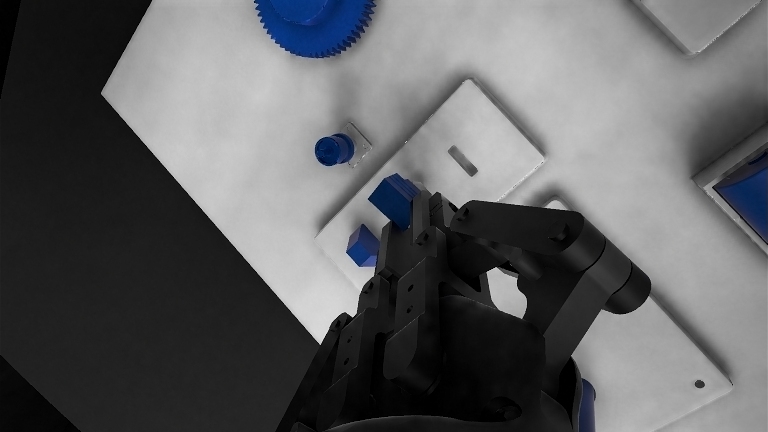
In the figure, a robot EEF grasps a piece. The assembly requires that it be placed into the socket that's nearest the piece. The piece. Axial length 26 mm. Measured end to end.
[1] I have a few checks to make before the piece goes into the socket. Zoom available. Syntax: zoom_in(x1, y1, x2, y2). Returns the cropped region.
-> zoom_in(370, 140, 470, 240)
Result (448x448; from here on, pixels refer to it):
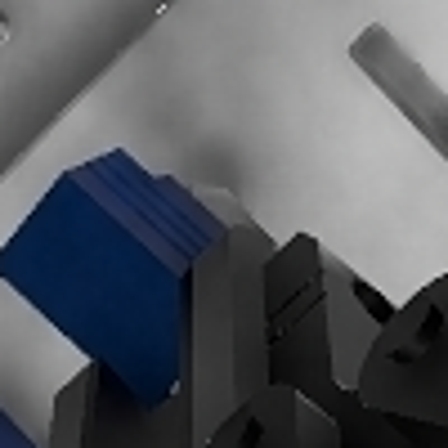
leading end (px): (190, 242)
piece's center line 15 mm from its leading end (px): (143, 270)
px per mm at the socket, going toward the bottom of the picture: 9.0
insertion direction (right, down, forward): [0.36, -0.24, 0.90]
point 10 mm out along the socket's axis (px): (201, 277)
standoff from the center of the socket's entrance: 8.3 mm
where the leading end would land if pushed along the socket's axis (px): (213, 227)
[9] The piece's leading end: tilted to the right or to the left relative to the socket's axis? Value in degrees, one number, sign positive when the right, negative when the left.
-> 0
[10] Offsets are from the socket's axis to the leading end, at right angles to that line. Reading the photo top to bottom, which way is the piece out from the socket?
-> Toward the top
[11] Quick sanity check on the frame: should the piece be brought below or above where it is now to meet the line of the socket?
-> Below
